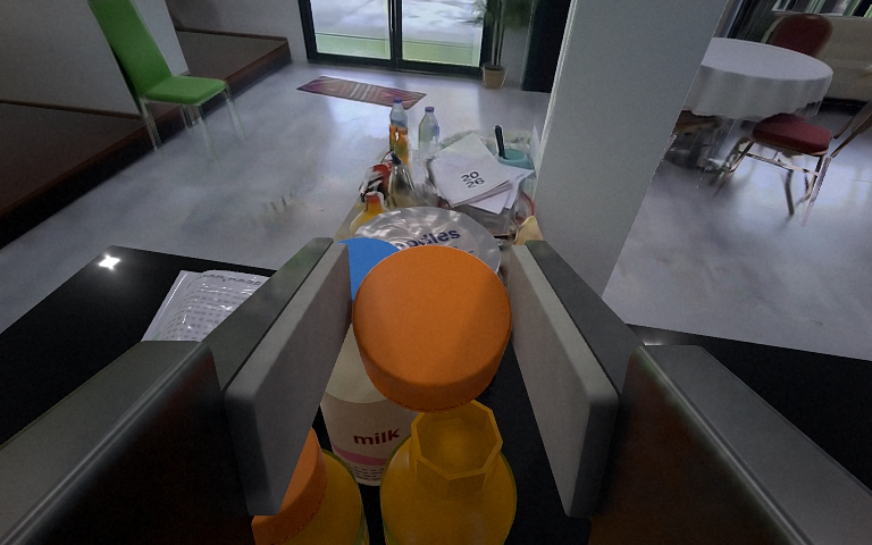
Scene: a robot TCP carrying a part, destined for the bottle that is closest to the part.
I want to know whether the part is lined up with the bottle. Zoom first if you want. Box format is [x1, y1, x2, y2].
[300, 215, 630, 545]
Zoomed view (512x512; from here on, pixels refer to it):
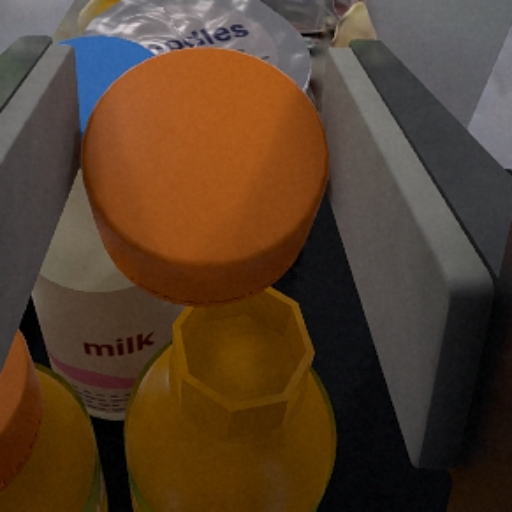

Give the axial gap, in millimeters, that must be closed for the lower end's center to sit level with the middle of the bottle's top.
39 mm

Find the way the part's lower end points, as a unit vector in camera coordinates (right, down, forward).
[-0.03, 0.53, 0.84]

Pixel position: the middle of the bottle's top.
[242, 338]

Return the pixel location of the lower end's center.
[203, 197]

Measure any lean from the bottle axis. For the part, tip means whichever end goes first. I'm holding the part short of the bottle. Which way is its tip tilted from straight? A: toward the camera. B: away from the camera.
B

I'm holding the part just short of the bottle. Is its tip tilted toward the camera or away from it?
Away from the camera.

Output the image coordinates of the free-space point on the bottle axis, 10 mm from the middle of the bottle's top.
[246, 311]

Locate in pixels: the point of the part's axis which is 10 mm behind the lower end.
[204, 169]

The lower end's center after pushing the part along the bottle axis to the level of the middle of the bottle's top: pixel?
[197, 327]

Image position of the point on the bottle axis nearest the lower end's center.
[261, 209]

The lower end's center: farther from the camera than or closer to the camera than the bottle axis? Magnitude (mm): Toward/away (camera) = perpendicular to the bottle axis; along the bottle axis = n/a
1 mm farther
